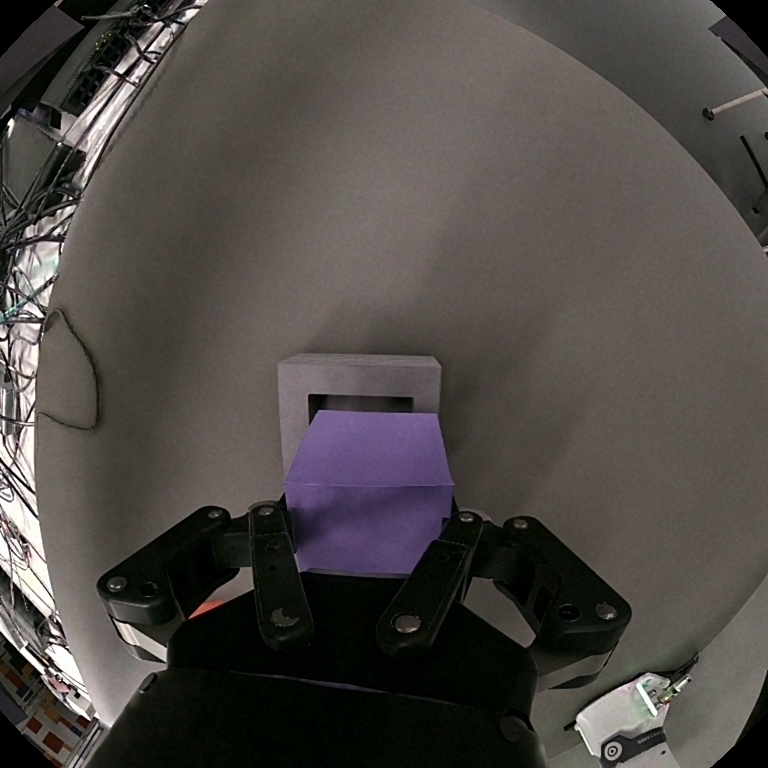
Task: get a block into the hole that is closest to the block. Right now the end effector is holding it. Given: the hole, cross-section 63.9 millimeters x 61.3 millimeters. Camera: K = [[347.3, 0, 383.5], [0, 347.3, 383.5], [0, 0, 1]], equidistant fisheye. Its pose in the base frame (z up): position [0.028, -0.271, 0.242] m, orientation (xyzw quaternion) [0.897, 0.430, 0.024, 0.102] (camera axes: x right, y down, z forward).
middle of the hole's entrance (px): (360, 444)
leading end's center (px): (377, 461)
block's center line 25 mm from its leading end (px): (374, 489)
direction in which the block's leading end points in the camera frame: [0.05, -0.32, 0.95]
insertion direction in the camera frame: [0.05, -0.20, 0.98]
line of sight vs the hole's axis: 23°
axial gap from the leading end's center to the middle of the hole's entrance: 23 mm
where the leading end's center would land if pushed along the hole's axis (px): (380, 445)
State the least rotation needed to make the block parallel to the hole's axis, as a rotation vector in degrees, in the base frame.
[-5, -5, 0]
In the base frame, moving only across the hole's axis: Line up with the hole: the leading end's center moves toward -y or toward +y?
-y
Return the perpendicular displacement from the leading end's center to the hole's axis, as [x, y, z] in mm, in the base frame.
[-7.7, -8.7, 0.0]
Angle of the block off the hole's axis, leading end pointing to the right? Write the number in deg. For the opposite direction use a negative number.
-1
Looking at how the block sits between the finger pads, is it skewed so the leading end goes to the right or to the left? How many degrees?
0°
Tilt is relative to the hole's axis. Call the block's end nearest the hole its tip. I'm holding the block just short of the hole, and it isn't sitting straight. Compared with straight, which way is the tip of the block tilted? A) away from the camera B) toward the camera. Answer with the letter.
B
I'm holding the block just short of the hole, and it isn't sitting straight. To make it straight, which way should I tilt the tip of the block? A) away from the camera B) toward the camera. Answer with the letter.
A
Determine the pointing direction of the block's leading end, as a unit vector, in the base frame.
[-0.09, 0.08, -0.99]
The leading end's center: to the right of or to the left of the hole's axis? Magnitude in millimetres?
right, 11 mm
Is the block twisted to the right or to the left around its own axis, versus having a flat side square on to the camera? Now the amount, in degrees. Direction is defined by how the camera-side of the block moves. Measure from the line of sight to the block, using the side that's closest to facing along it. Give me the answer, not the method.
left, 6°
